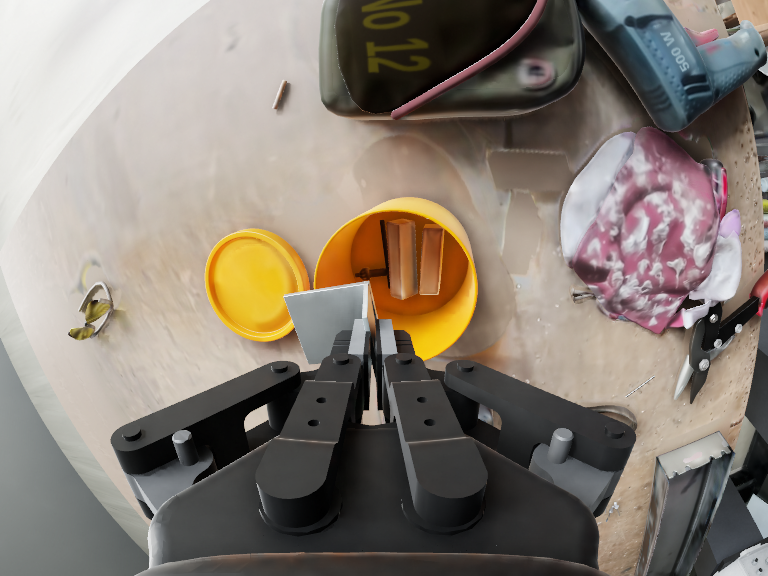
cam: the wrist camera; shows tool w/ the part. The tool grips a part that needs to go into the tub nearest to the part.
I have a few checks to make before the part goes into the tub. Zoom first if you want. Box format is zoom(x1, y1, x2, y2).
zoom(170, 110, 530, 470)
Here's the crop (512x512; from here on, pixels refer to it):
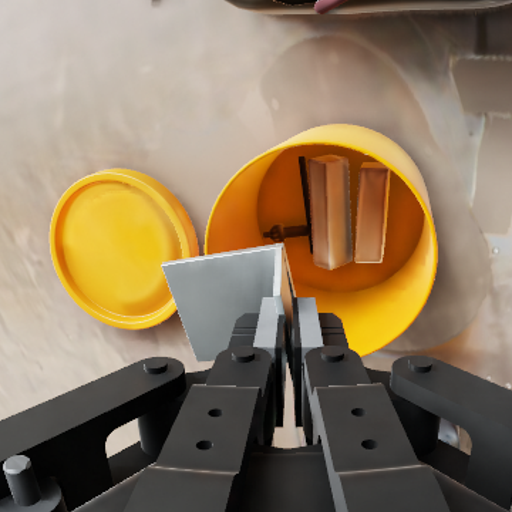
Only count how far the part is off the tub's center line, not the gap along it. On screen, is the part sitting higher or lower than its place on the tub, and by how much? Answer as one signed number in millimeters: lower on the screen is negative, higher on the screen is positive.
+11.8 mm
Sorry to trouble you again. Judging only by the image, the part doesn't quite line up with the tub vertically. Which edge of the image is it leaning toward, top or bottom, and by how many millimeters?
Top, 11.8 mm
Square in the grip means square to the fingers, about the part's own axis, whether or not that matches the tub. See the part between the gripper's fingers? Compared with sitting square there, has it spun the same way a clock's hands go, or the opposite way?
It has spun the opposite way to a clock's hands, by 12°.
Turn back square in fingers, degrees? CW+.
+12°
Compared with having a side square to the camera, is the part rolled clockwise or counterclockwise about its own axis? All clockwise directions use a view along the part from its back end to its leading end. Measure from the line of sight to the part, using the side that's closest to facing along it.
Counterclockwise
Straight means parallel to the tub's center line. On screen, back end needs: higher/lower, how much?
Higher, 3°
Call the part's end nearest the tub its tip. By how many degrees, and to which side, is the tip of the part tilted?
12° to the left
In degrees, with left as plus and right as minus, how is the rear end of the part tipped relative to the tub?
-12°
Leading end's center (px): (236, 306)
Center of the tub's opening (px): (317, 259)
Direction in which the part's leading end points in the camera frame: [-0.01, -0.39, 0.92]
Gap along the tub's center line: 80.3 mm
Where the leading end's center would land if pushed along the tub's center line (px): (290, 234)
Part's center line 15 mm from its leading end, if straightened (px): (221, 326)
